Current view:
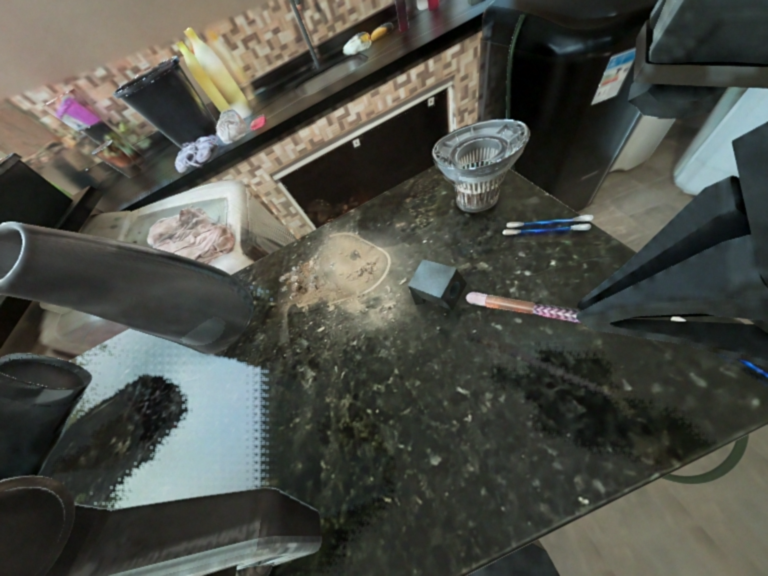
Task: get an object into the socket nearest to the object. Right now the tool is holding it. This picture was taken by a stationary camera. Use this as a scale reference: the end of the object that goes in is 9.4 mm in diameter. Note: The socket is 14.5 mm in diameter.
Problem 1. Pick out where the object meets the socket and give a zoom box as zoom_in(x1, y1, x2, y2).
zoom_in(420, 240, 520, 340)
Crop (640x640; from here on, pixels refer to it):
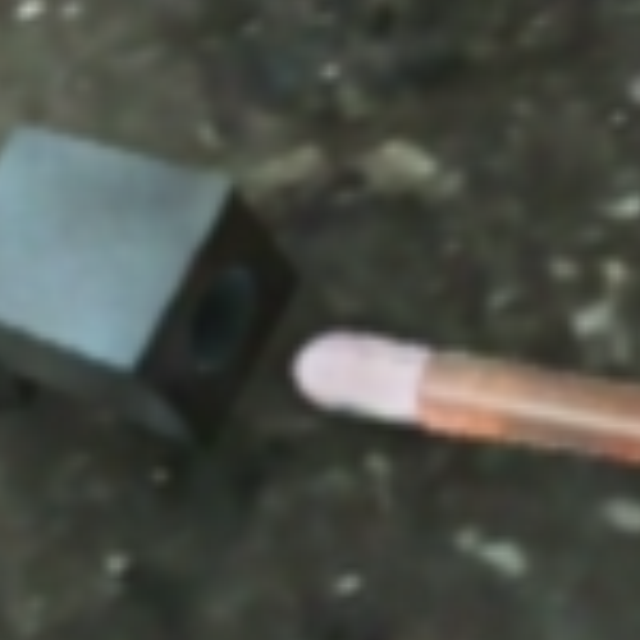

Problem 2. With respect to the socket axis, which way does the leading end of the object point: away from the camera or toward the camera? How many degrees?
toward, 7.2 degrees

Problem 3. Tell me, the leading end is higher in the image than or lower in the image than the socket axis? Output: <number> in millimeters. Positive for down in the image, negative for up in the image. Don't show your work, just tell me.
2.4

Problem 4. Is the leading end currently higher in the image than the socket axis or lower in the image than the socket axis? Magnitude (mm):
lower, 2.4 mm

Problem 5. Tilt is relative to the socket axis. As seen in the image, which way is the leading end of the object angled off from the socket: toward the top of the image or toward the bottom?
bottom

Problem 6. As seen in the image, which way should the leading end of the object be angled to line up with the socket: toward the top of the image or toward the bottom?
top

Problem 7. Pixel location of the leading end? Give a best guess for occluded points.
x=299, y=365

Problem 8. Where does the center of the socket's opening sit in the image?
x=222, y=319

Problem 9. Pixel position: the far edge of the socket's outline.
x=248, y=328

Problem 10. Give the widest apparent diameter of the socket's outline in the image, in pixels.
112 px

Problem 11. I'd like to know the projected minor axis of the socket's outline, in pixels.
56 px

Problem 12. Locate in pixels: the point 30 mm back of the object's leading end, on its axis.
x=560, y=409

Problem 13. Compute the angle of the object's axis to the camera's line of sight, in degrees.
71.0 degrees

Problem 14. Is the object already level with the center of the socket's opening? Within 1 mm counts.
no

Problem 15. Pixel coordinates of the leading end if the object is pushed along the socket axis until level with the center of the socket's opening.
x=211, y=335
